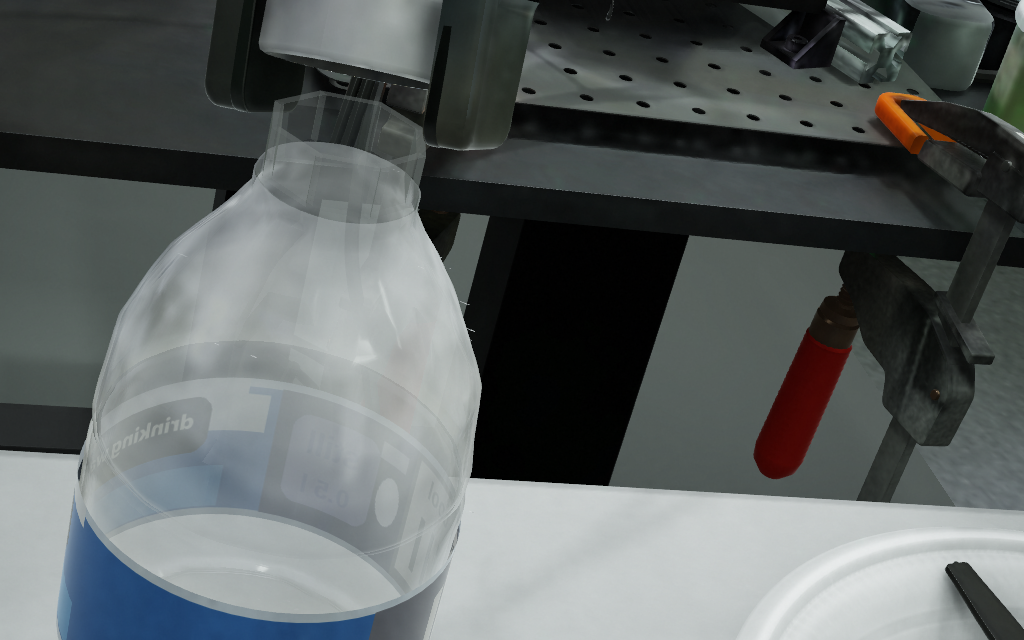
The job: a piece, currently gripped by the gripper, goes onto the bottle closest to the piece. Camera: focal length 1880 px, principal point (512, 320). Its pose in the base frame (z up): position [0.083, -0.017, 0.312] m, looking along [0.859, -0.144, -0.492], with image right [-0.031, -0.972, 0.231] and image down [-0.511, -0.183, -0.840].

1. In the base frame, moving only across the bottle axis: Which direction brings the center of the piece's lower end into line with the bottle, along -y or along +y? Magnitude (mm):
-y, 0.4 mm

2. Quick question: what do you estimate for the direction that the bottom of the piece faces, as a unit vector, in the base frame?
[-0.45, 0.01, -0.89]

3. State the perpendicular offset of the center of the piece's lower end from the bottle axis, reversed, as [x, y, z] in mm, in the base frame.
[0.0, -0.4, 0.0]

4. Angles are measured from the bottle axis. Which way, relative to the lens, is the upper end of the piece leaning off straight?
Away from the lens

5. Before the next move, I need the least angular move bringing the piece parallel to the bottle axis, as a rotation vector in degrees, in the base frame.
[0, -27, 0]
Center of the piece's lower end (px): (358, 72)
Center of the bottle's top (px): (349, 128)
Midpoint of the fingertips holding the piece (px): (356, 124)
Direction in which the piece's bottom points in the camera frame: [-0.20, 0.98, 0.06]
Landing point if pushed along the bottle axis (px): (346, 127)
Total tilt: 27°
